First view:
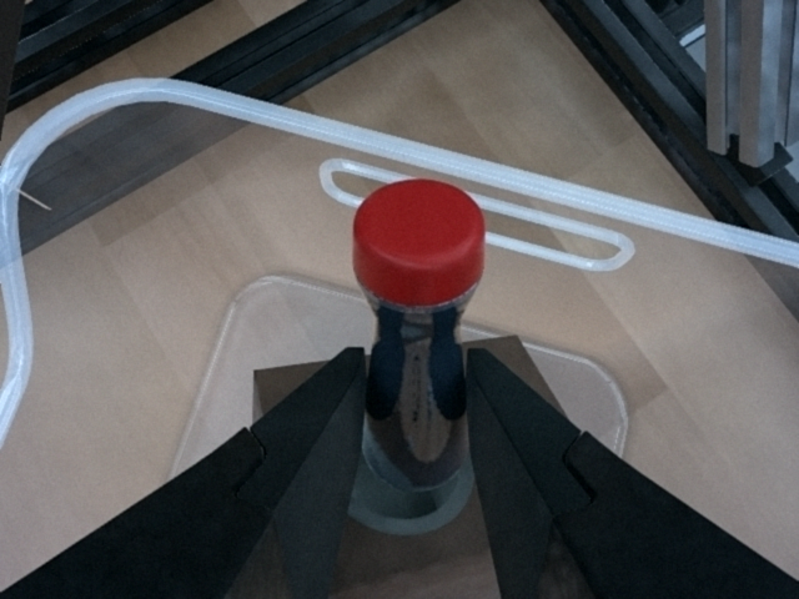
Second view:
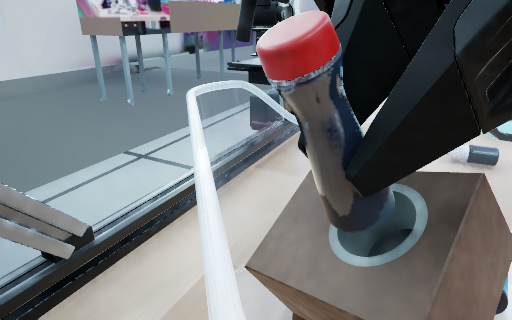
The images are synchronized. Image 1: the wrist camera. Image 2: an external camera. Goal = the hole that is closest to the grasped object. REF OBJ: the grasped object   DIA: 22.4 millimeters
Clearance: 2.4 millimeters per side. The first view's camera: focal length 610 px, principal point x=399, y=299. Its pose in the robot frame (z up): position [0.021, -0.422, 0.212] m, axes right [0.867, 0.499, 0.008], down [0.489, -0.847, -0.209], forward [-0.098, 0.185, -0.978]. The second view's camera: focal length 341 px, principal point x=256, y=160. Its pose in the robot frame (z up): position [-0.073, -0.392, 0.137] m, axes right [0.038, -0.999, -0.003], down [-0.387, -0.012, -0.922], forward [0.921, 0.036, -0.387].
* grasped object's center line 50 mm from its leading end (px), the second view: x=308, y=77
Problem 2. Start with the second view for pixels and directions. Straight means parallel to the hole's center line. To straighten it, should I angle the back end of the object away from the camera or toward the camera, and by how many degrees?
Away from the camera, 8 degrees
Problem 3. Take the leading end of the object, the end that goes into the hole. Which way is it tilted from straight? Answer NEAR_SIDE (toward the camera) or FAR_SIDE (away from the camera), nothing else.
FAR_SIDE
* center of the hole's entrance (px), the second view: x=374, y=221
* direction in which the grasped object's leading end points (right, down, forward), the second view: [0.42, 0.71, 0.56]
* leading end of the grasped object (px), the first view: x=415, y=442
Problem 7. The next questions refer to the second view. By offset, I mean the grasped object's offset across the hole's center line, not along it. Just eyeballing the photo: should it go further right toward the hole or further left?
It should go further right.
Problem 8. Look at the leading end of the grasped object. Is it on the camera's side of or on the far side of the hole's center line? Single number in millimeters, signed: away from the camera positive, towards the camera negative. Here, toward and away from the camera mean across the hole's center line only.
2.2
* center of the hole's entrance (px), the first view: x=398, y=460
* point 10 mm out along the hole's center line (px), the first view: x=406, y=433
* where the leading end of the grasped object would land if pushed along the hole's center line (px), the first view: x=409, y=460
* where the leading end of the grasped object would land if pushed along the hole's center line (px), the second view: x=368, y=219
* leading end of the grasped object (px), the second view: x=359, y=206
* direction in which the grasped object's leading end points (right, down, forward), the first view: [0.01, 0.65, 0.76]
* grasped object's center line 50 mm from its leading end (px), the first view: x=417, y=281
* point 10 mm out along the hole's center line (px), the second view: x=360, y=202
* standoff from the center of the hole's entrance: 7.0 mm
